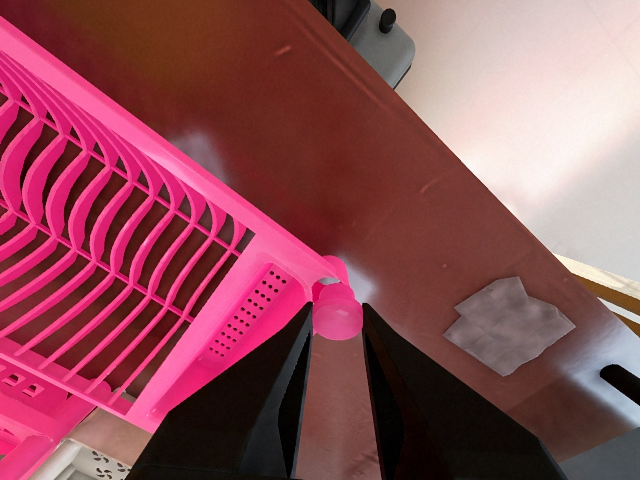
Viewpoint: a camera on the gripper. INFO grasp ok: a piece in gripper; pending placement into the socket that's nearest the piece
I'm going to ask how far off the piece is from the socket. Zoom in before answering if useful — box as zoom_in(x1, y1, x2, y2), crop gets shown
zoom_in(300, 240, 400, 340)
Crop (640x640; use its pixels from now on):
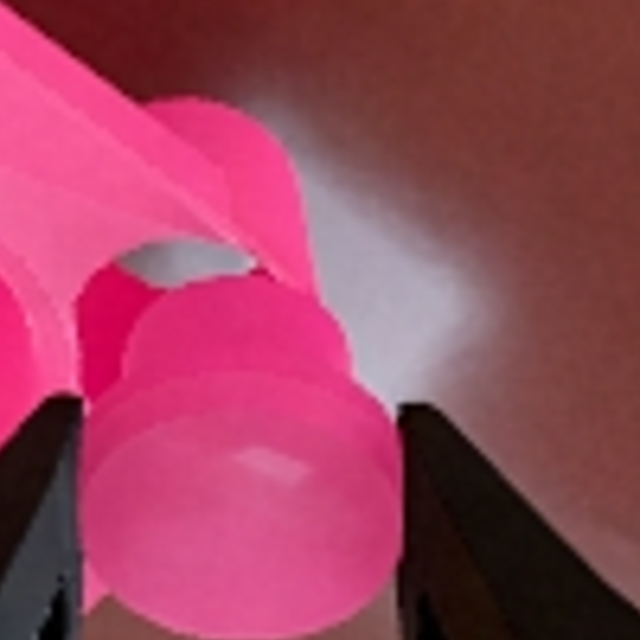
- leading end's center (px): (237, 365)
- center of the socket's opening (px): (185, 345)
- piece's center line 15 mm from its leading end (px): (239, 485)
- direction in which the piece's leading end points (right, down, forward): [0.07, -0.44, 0.89]
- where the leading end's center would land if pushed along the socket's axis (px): (236, 348)
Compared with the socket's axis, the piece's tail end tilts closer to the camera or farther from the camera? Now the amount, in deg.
9 degrees farther
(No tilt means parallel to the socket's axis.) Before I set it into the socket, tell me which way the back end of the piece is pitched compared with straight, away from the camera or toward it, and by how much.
Away from the camera by 9°
